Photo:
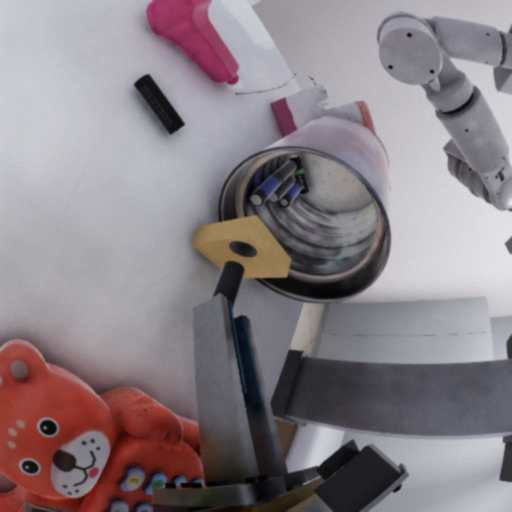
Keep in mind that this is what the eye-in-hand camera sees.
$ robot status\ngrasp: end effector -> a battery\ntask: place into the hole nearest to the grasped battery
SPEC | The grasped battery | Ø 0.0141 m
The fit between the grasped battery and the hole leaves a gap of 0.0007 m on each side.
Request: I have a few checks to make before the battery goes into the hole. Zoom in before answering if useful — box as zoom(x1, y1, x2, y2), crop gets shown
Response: zoom(190, 200, 290, 300)
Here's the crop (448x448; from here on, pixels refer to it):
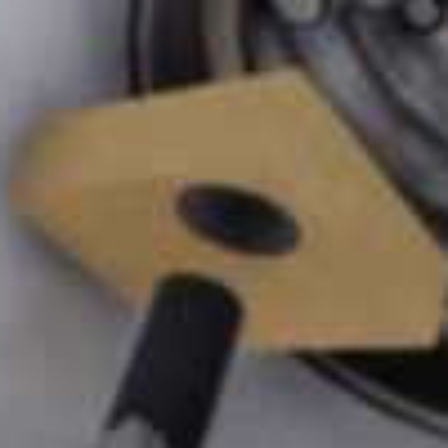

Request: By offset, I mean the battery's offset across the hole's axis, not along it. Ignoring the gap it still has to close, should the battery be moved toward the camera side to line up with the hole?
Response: Yes

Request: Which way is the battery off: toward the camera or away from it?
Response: Away from the camera, 8 mm.

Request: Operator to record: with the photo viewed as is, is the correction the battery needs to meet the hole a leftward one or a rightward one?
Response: Rightward

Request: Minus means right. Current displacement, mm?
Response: 2 mm

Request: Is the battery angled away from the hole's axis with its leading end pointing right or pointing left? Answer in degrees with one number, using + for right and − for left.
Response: 0

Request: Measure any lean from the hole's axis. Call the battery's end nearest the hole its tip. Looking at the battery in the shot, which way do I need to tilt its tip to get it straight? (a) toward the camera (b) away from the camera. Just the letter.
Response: a

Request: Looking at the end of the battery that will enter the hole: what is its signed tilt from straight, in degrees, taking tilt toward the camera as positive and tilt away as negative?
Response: -8°

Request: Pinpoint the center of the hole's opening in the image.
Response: (237, 221)

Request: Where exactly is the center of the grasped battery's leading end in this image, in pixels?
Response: (201, 293)

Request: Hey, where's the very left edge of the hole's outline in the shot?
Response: (185, 204)

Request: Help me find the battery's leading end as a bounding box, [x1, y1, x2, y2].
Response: [157, 264, 245, 321]

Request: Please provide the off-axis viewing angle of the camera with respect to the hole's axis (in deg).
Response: 62

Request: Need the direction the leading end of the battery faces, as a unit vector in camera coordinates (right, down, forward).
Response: [0.23, -0.77, 0.59]

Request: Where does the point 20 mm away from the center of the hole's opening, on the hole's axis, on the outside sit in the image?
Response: (195, 345)

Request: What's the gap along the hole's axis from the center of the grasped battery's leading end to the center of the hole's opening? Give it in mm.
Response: 9 mm

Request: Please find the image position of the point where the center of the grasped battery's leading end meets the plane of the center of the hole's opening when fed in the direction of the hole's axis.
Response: (219, 241)

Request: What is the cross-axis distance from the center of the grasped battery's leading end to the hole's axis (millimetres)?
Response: 8
